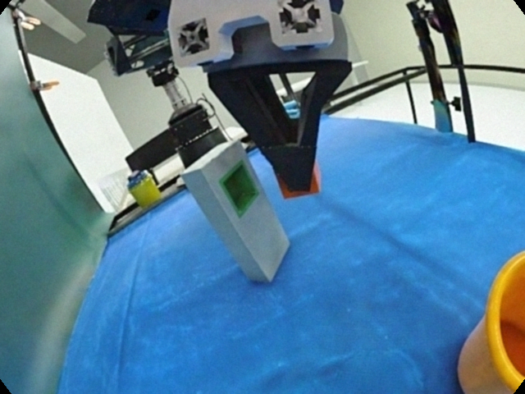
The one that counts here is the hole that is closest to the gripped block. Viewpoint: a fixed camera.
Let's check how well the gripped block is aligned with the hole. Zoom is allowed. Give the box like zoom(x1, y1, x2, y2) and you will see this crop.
zoom(180, 110, 330, 260)
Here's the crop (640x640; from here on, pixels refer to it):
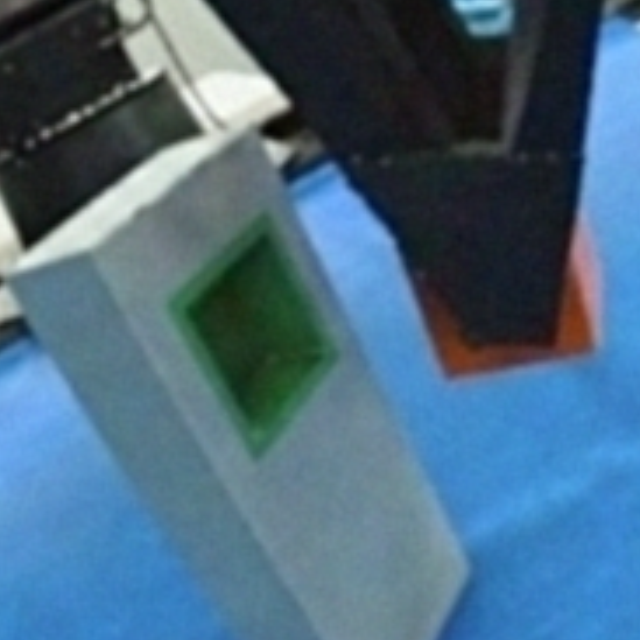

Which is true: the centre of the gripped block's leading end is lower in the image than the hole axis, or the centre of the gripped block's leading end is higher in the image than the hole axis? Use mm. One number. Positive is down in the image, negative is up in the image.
-4.1

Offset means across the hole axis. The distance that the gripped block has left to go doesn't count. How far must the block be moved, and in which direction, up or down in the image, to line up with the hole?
4.1 mm down

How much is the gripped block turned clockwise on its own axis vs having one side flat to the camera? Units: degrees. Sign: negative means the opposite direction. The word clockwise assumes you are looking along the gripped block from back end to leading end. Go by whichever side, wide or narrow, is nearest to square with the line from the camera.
-24

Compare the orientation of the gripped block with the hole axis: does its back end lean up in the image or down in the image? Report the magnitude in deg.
Up, 3°

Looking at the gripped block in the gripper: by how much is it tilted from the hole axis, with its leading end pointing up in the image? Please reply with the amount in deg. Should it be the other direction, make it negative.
-3

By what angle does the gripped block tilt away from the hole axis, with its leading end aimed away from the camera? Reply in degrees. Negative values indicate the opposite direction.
-13

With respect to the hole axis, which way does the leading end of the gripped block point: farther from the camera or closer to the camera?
Closer

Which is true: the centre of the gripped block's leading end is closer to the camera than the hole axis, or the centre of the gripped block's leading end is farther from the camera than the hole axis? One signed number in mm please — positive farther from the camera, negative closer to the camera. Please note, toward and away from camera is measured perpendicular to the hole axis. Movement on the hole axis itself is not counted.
9.6

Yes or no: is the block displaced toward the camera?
No

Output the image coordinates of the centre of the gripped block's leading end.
(432, 277)

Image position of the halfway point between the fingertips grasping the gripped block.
(510, 268)

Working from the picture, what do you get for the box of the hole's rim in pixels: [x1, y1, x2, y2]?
[183, 230, 327, 440]

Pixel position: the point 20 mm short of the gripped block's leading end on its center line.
(552, 251)

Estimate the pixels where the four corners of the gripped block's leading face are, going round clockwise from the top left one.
(421, 179), (466, 306), (444, 384), (390, 241)

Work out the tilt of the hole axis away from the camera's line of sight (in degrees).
50°

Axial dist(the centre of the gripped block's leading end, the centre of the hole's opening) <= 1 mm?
No

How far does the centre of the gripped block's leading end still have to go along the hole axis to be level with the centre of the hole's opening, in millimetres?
29.2 mm

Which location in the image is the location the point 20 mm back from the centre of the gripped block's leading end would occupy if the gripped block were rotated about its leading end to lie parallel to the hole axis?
(545, 257)

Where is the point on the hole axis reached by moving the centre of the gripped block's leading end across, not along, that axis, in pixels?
(406, 308)

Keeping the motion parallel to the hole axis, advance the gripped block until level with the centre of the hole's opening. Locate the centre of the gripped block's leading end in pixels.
(291, 303)
